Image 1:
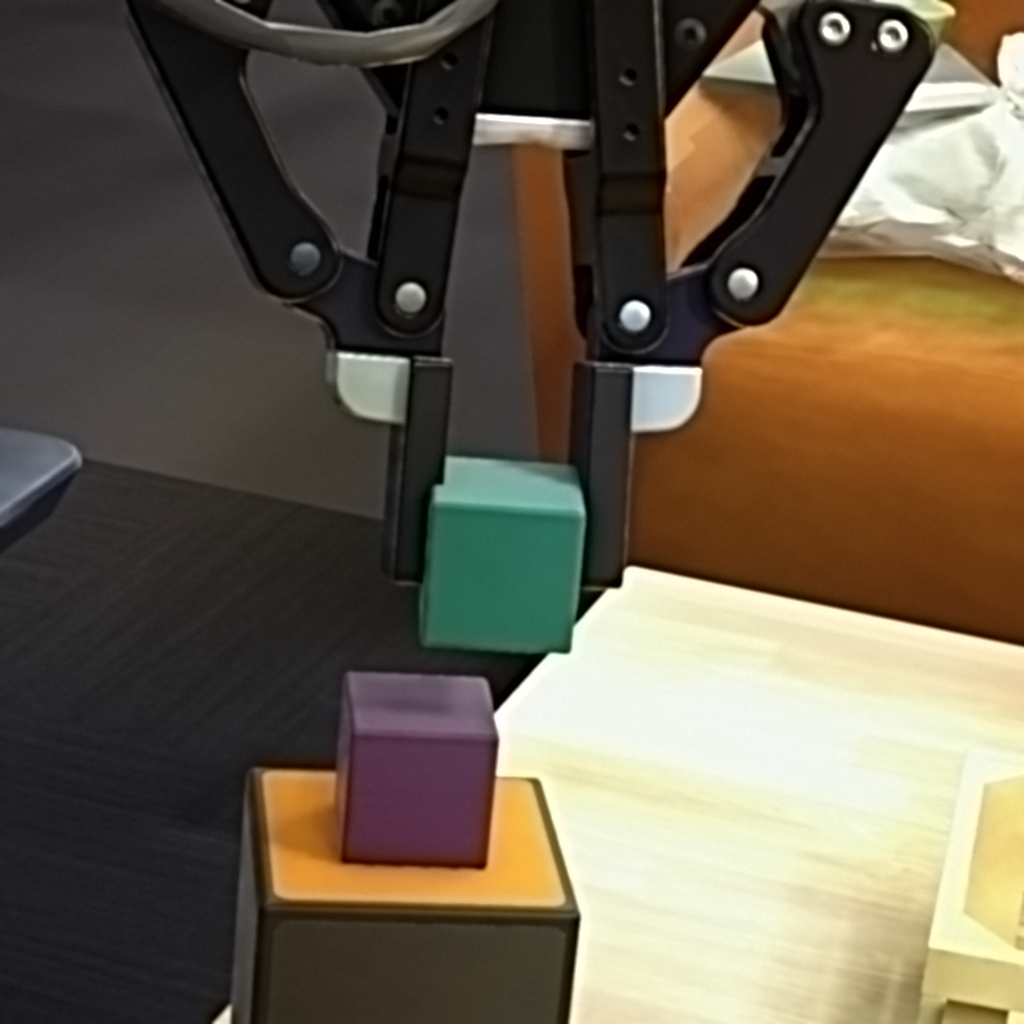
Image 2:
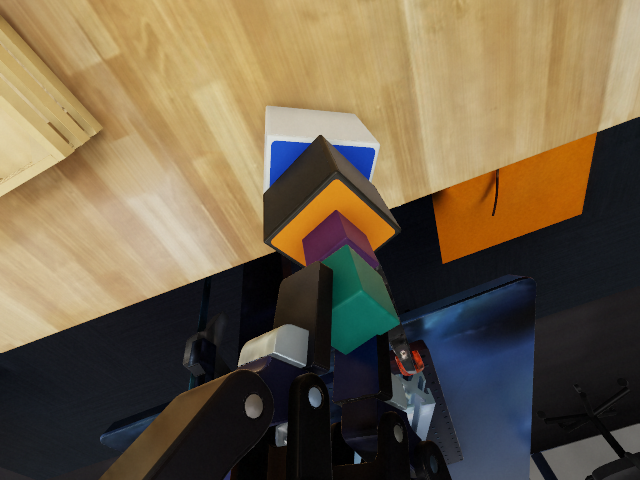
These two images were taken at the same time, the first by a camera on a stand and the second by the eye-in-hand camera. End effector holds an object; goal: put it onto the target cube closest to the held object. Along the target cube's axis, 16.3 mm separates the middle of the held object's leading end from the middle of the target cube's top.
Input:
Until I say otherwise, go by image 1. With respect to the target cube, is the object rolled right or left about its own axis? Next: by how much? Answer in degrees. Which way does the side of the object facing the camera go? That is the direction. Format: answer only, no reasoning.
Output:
left, 4°

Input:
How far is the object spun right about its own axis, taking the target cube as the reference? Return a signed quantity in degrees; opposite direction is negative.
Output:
-4

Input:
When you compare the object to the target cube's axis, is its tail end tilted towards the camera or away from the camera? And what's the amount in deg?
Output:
away, 1°

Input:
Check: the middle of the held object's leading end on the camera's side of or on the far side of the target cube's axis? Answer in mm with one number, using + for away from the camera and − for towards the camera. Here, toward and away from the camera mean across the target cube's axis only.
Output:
-1.8

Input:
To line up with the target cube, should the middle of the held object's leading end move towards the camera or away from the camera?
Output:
away

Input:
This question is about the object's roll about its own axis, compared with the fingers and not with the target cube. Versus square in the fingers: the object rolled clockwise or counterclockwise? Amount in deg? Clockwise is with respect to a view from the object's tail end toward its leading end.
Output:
clockwise, 5°

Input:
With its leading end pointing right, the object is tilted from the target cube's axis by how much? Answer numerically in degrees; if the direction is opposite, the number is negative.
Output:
1
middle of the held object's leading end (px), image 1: (494, 624)
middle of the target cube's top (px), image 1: (421, 702)
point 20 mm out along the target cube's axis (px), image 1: (430, 594)
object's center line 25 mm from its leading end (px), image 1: (506, 484)
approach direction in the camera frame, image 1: [-0.09, 0.94, 0.34]
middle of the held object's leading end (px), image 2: (340, 276)
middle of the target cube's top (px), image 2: (343, 268)
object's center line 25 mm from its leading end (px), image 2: (353, 326)
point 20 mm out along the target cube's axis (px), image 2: (353, 299)
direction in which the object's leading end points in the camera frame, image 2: [-0.13, -0.60, 0.79]
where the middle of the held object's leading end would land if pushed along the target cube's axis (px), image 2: (333, 252)
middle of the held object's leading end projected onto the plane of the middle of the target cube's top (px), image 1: (485, 713)
